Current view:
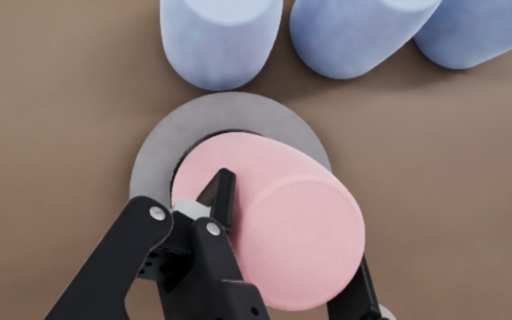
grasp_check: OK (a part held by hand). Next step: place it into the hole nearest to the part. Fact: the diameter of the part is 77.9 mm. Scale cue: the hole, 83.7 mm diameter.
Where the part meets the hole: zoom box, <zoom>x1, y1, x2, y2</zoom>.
<zoom>110, 40, 390, 320</zoom>
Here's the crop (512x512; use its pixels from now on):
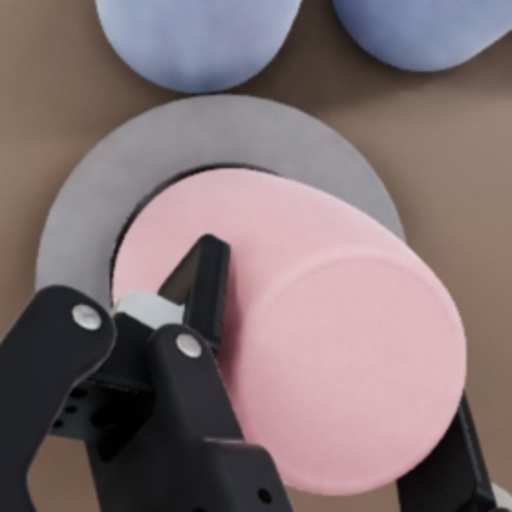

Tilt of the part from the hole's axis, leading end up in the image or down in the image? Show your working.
Leading end at x=231, y=285
50 mm back along its center line: x=276, y=317
If it were straight, that would be at x=248, y=296
The difference has a component of 21.1 px down in the image
At about 3.71 px/mm, that's 21.1 / 3.71 = 5.7 mm
Its tail end leans asin(5.7 / 50) = 7° that way, so its leading end points up in the image
=> Up

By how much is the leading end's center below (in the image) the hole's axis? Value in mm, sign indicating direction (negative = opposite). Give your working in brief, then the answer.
Leading end at x=231, y=285, hole at x=229, y=281
Gap along the axis ≈ 14.0 mm
Pushed straight in, it lands at x=227, y=283
Its miss has a component of 1.8 px down in the image
Scale that way ≈ 2.86 px/mm
Offset = 1.8 / 2.86 = 0.6 mm
=> 0.6

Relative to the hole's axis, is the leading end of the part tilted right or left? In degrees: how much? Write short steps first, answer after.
Leading end at x=231, y=285
50 mm back along its center line: x=276, y=317
If it were straight, that would be at x=248, y=296
The difference has a component of 27.8 px right
At about 3.67 px/mm, that's 27.8 / 3.67 = 7.6 mm
Its tail end leans asin(7.6 / 50) = 9° that way, so its leading end points left
=> Left, 9 degrees

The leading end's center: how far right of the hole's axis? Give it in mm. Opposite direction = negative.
-0.6

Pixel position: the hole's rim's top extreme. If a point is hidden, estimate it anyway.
x=229, y=162

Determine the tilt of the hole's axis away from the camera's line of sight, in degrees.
6 degrees

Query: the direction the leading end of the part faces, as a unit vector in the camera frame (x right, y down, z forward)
[-0.29, -0.09, 0.95]
